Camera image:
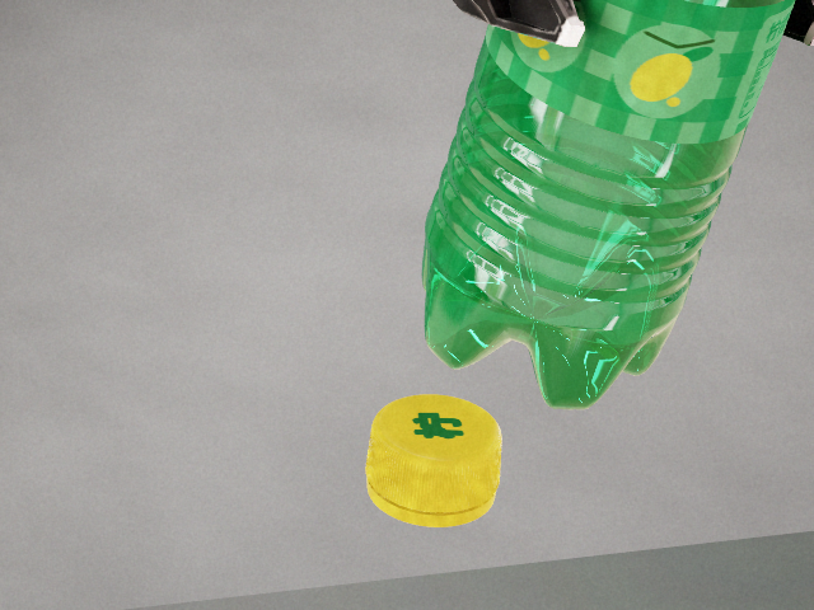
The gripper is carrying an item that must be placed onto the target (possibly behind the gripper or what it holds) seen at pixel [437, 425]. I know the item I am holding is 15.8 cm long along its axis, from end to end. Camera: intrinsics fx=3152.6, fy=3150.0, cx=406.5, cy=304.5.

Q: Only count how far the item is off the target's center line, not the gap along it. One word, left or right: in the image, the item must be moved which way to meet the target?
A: left
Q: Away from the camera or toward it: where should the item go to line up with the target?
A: Toward it
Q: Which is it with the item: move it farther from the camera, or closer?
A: Move it closer to the camera, 3 mm.
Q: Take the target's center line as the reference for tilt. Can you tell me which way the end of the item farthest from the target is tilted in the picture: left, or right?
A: Right
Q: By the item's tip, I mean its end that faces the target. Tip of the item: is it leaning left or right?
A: Left.
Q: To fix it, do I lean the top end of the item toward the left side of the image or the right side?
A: Left side
